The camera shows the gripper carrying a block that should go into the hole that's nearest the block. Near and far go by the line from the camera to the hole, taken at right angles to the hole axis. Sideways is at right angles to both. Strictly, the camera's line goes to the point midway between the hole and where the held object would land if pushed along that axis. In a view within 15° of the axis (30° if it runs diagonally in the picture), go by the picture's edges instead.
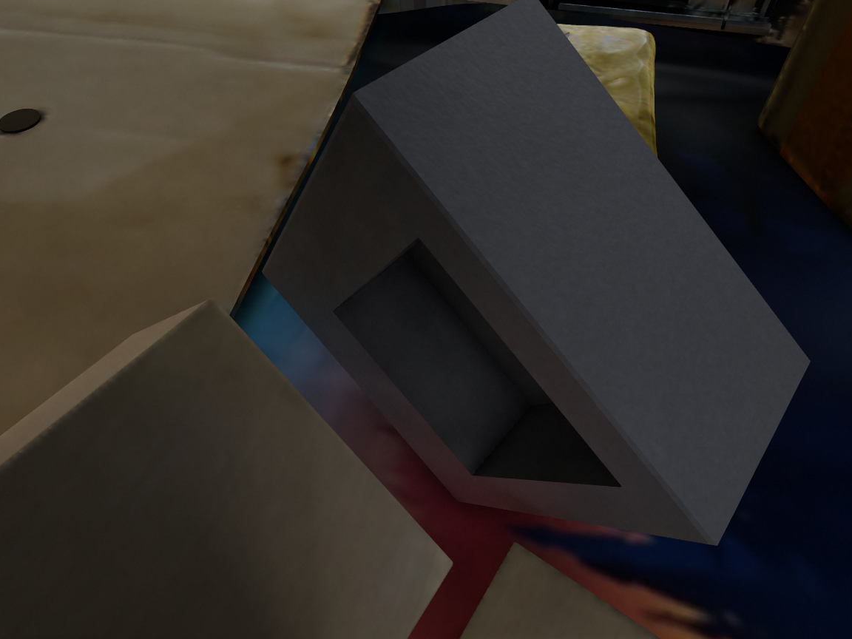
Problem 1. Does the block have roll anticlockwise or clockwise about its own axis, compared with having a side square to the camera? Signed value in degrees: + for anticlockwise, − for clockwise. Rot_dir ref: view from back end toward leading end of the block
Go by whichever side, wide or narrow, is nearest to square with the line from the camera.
-18
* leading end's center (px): (274, 433)
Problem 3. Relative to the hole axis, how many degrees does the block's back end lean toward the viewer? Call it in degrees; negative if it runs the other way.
+4
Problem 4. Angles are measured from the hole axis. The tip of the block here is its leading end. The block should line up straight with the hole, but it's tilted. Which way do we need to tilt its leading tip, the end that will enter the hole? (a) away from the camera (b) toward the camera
b
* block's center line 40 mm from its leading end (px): (80, 635)
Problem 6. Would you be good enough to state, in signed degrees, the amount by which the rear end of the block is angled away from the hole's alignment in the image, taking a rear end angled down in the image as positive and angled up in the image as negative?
+5°
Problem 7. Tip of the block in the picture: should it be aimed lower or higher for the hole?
lower
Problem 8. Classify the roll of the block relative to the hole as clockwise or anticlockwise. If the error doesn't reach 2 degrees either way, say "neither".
clockwise
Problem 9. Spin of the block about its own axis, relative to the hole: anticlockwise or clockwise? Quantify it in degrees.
clockwise, 12 degrees
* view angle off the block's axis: 78 degrees
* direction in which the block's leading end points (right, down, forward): [0.55, -0.62, 0.56]
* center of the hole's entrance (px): (451, 383)
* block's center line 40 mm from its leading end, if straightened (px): (67, 616)
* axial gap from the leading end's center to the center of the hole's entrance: 35.1 mm
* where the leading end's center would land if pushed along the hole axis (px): (400, 320)
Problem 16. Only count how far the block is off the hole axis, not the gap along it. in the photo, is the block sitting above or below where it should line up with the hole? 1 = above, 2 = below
1
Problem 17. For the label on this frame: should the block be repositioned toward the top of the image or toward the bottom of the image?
Bottom
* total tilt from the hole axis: 7 degrees
